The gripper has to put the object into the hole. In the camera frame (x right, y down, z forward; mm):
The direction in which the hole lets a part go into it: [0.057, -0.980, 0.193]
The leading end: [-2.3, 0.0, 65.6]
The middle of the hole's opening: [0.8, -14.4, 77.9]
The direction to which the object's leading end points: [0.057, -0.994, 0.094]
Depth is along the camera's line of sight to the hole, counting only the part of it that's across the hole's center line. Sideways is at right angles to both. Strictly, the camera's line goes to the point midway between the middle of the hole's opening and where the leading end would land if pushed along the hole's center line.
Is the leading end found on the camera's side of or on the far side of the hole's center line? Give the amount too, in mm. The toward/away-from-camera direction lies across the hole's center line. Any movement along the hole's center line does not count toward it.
Camera's side, 9.3 mm
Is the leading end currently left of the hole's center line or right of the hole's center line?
Left
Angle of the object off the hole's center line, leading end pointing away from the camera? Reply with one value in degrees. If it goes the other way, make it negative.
-6
